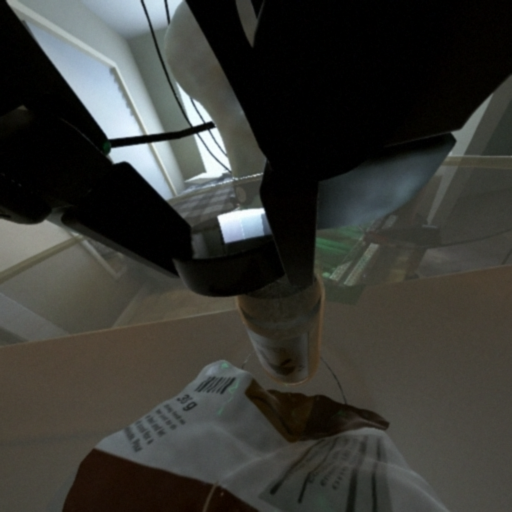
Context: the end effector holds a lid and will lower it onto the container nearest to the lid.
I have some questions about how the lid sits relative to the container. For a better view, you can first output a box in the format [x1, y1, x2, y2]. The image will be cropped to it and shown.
[150, 160, 380, 390]
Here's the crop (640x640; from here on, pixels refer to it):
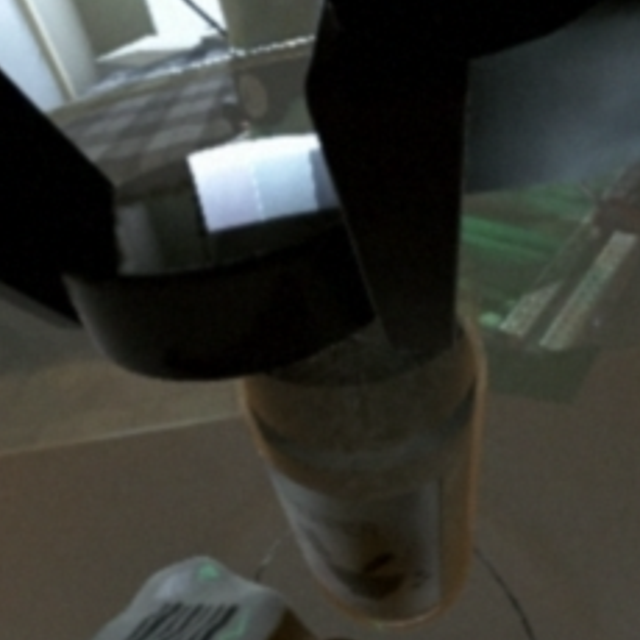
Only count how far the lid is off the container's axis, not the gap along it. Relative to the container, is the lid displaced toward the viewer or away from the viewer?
Toward the viewer
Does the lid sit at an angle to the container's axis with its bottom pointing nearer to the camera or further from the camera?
Nearer
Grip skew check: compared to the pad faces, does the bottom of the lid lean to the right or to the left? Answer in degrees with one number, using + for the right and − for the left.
-0.2
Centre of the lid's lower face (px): (250, 267)
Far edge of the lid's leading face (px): (246, 210)
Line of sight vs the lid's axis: 61.4°
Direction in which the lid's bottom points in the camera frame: [0.18, 0.85, 0.50]
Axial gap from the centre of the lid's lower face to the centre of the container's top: 21.7 mm
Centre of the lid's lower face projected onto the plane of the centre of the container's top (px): (282, 368)
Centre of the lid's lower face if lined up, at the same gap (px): (334, 243)
